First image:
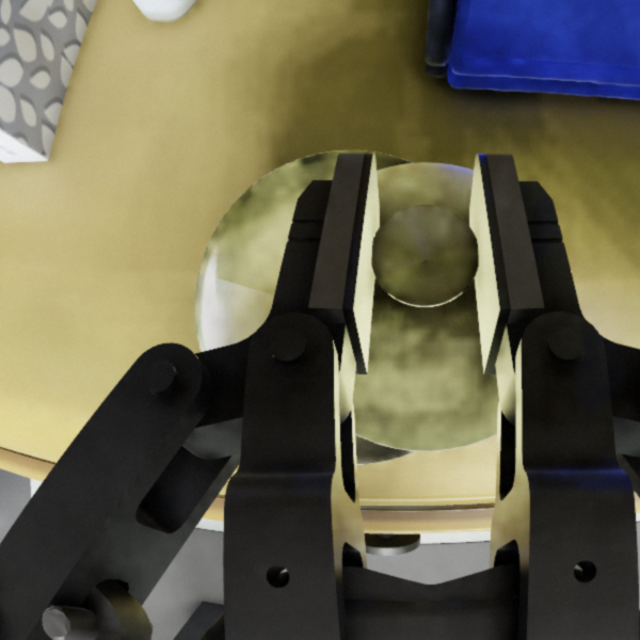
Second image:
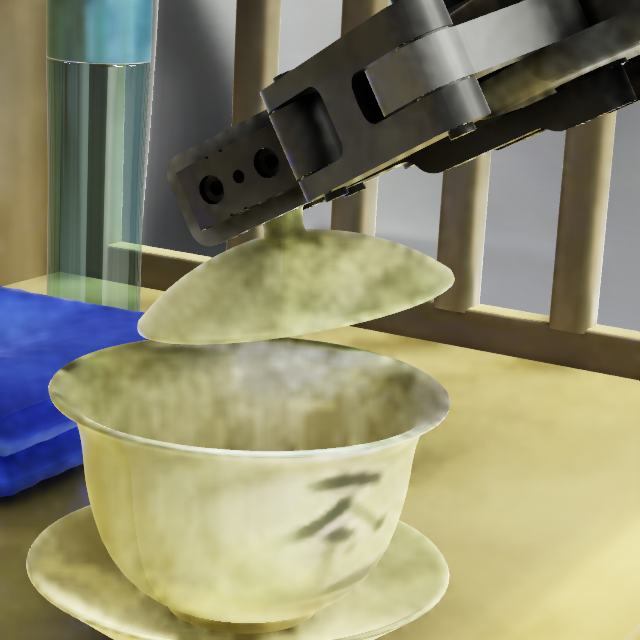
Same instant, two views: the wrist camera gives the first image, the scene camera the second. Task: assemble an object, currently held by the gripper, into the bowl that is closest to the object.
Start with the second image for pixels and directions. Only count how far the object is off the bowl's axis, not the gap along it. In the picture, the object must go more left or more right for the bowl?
More left
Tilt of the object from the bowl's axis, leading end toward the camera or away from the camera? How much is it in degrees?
Toward, 2°
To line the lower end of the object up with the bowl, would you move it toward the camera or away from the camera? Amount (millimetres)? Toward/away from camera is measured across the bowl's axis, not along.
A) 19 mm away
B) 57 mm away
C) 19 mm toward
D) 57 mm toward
C
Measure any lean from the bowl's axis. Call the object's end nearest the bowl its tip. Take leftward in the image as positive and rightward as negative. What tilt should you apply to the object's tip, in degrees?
12°
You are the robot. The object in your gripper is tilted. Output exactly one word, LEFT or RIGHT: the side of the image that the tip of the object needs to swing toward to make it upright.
LEFT
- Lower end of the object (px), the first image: (425, 296)
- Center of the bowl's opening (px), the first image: (343, 304)
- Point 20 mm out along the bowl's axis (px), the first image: (335, 298)
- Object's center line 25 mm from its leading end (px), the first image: (424, 260)
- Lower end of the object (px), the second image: (296, 302)
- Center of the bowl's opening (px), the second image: (249, 389)
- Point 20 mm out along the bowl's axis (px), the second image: (252, 303)
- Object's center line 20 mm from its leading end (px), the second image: (282, 219)
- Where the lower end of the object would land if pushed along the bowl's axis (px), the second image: (292, 368)
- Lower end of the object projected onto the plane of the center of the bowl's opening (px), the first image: (422, 301)
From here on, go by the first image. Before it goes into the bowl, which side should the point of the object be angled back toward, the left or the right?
It should be angled back toward the left.
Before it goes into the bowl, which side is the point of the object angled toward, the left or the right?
It's angled toward the right.
